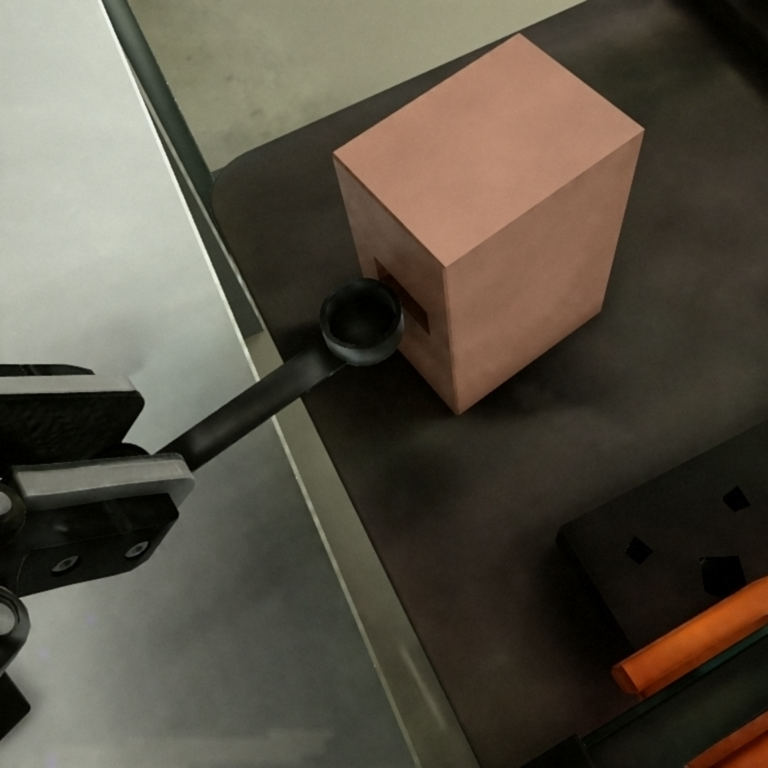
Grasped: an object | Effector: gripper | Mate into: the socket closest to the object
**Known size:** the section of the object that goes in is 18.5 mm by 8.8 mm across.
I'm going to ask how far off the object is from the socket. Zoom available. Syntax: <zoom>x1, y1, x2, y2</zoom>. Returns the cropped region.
<zoom>120, 180, 520, 580</zoom>
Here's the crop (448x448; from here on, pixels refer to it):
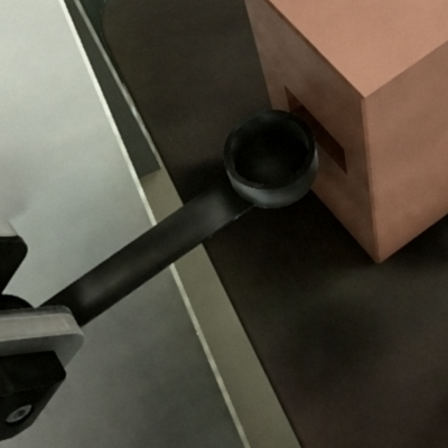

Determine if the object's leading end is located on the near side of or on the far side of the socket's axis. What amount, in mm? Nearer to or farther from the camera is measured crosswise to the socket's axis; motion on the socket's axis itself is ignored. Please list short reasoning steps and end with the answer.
Leading end at [307, 133], socket at [315, 129]
Gap along the axis ≈ 1.3 mm
Pushed straight in, it lands at [312, 129]
Its miss has a component of 2.1 px to the far side
Scale that way ≈ 1.22 px/mm
Offset = 2.1 / 1.22 = 1.7 mm
Answer: Far side, 1.7 mm

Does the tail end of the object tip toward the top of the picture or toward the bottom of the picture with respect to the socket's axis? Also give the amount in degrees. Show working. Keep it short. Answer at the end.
Leading end at [307, 133]
50 mm back along its center line: [107, 275]
If it were straight, that would be at [106, 272]
The difference has a component of 3.1 px toward the bottom of the picture
At about 5.07 px/mm, that's 3.1 / 5.07 = 0.6 mm
Its tail end leans asin(0.6 / 50) = 1° that way, so its leading end points toward the top of the picture
Answer: Down, 1°

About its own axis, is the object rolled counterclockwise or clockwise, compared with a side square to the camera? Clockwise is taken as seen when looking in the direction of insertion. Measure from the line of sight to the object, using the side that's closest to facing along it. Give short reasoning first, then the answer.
Across its leading end, its midline runs from [293, 117] to [322, 149]
Square to the camera, that would run from [294, 113] to [321, 152]
So it's rolled about 27° counterclockwise
Answer: Counterclockwise

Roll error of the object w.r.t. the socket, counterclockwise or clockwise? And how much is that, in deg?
Clockwise, 3°

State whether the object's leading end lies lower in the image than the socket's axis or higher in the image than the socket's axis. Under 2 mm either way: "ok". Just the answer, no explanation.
ok
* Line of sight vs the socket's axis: 75°
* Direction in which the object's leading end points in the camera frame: [0.79, -0.58, 0.17]
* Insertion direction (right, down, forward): [0.80, -0.57, 0.17]
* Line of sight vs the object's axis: 76°
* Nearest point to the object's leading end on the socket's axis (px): [310, 133]
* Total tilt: 1°
